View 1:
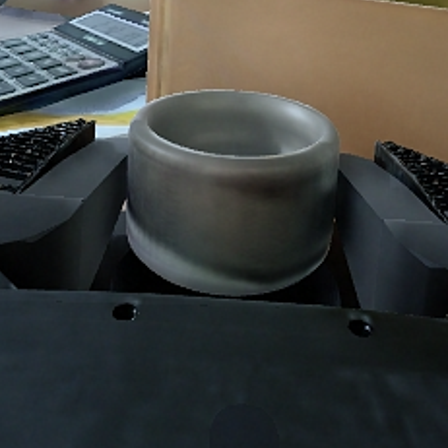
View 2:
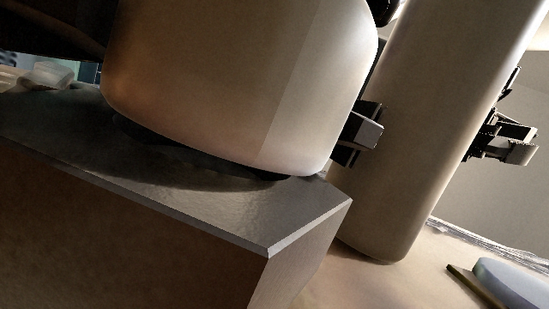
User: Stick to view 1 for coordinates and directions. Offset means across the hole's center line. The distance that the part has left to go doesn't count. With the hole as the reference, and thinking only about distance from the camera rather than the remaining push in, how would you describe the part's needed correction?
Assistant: Closer to the camera
